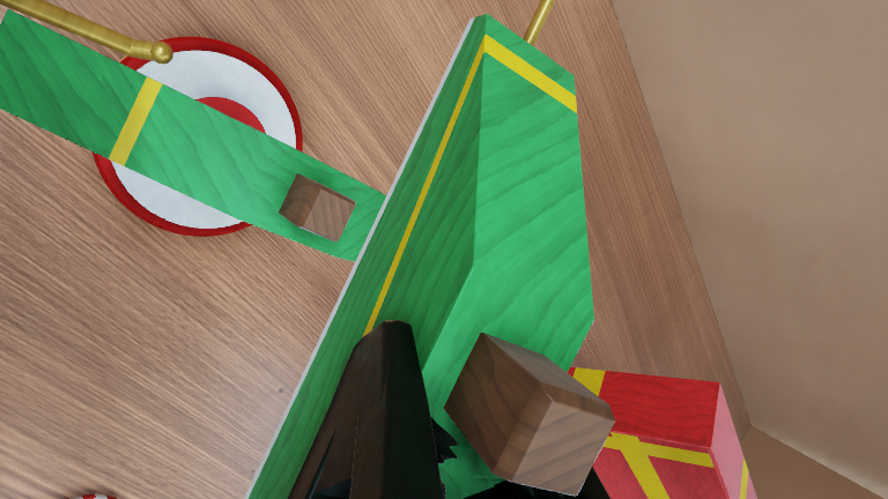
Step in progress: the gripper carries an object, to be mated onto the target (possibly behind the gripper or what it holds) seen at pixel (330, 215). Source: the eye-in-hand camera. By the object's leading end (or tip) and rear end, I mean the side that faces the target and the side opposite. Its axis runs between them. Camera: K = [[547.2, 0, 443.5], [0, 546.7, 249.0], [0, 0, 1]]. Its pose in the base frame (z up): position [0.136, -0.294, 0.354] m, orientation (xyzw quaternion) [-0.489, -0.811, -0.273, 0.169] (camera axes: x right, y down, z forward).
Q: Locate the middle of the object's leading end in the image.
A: [400, 287]
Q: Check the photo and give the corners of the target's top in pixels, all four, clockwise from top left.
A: [321, 186], [358, 204], [339, 243], [301, 227]
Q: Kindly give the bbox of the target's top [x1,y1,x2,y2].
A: [301, 186, 358, 243]
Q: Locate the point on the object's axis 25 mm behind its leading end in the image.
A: [438, 325]
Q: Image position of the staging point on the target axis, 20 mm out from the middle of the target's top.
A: [359, 232]
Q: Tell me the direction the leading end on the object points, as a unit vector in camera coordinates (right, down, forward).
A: [-0.38, -0.25, 0.89]
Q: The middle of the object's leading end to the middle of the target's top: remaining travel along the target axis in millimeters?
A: 37.6 mm
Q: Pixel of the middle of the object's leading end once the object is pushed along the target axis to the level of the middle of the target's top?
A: [340, 246]
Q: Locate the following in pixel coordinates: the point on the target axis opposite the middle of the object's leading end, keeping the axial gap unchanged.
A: [390, 251]
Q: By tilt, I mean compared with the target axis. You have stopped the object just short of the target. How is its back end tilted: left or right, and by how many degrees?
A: Left, 10°
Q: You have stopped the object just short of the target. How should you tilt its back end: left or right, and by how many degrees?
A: Right, 10°
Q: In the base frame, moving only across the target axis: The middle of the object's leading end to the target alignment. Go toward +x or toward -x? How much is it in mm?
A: 6.9 mm -x
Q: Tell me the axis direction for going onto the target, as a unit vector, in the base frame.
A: [0.00, 0.00, -1.00]
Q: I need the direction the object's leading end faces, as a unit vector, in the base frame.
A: [-0.05, 0.18, -0.98]
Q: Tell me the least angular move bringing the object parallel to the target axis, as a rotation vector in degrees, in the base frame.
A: [-10, -3, 0]
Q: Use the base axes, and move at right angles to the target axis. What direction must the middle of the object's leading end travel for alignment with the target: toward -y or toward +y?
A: -y
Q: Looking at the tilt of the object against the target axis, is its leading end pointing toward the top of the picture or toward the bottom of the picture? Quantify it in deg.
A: 3 degrees down
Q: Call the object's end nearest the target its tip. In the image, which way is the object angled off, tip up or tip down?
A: Tip down
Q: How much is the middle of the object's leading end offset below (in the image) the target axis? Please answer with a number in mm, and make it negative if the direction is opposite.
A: +9.9
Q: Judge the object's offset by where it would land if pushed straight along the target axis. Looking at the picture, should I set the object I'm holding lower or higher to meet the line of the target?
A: higher
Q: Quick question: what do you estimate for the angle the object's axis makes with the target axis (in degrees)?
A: 11
